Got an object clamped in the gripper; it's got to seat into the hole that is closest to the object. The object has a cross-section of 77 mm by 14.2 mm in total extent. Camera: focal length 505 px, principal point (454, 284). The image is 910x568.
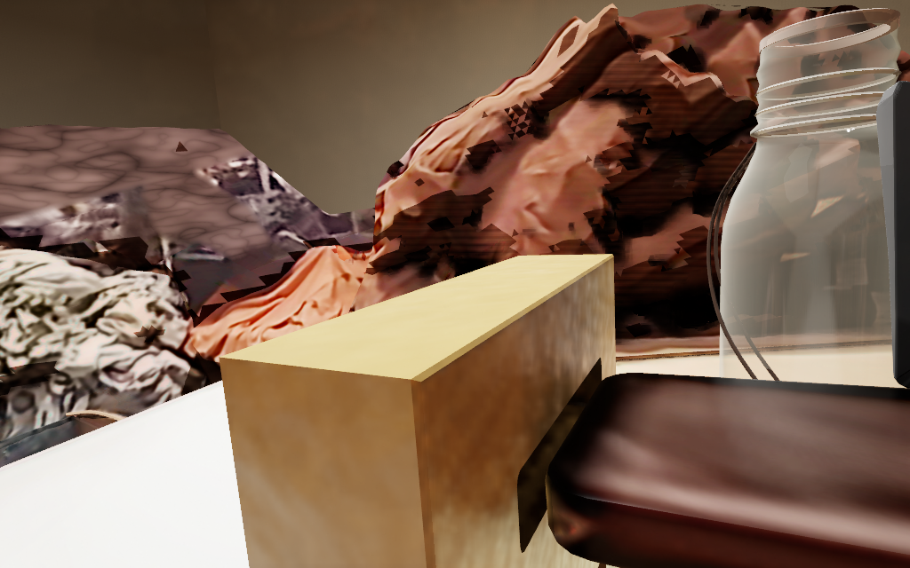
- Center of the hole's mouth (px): (571, 431)
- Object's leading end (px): (578, 438)
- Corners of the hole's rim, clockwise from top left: (601, 355), (602, 406), (520, 558), (516, 475)
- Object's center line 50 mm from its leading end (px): (805, 465)
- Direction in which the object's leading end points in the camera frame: [-0.89, 0.02, 0.46]
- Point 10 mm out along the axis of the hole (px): (609, 437)
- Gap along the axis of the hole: 1.9 mm
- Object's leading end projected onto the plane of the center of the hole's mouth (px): (571, 437)
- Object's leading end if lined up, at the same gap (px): (578, 432)

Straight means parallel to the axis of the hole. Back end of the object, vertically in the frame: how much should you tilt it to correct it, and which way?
2°, down

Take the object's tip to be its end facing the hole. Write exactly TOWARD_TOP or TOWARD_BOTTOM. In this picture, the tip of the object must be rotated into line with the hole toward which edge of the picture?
TOWARD_TOP

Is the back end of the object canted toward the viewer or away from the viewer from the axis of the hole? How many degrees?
Toward, 1°

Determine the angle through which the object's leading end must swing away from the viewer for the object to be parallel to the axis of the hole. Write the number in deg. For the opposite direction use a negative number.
-1

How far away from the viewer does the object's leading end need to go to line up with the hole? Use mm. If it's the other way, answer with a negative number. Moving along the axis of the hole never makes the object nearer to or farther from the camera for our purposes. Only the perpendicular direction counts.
-1.4
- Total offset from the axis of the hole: 2.1 mm
